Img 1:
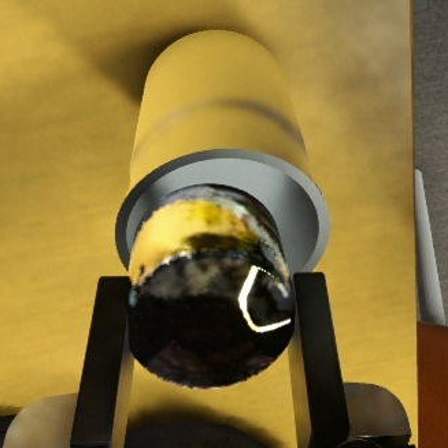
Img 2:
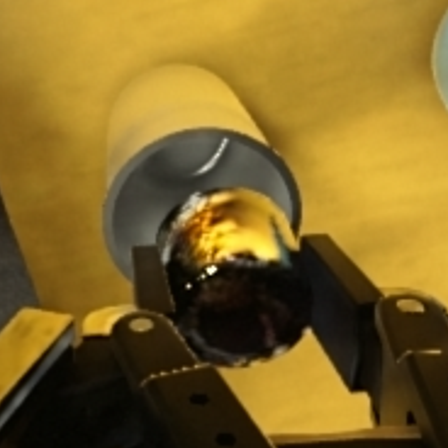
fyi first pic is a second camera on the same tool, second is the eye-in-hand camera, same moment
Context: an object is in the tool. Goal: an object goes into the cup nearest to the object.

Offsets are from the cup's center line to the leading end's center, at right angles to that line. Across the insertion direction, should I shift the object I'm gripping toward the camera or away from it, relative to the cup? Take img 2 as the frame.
I should shift it toward the camera.
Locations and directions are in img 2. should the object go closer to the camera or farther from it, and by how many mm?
closer to the camera, 4 mm
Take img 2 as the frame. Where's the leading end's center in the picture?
(222, 241)
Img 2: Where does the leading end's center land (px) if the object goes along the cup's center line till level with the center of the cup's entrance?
(217, 228)
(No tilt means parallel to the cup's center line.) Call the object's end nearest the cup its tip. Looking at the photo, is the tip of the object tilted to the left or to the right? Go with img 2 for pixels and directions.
To the right.
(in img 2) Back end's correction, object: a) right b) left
a
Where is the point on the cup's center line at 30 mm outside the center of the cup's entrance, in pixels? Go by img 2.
(217, 275)
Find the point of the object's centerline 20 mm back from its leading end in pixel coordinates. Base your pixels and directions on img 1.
(210, 296)
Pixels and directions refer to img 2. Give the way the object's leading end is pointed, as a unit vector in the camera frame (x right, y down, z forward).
[-0.01, -0.53, 0.85]
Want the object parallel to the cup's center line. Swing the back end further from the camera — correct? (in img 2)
no
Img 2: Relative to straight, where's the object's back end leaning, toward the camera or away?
It's leaning away from the camera.
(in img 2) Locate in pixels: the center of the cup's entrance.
(201, 220)
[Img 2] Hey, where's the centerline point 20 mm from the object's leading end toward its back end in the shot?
(232, 289)
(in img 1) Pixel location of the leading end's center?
(207, 246)
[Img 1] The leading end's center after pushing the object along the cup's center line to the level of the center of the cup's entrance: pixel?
(206, 226)
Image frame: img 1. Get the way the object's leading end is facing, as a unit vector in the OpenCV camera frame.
[-0.13, -0.39, 0.91]
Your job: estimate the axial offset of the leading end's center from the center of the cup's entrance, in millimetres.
8
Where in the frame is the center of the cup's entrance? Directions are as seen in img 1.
(224, 234)
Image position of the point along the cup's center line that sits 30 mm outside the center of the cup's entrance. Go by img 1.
(229, 322)
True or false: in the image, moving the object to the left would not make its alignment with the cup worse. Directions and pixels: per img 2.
True
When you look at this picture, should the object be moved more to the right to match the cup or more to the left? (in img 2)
left
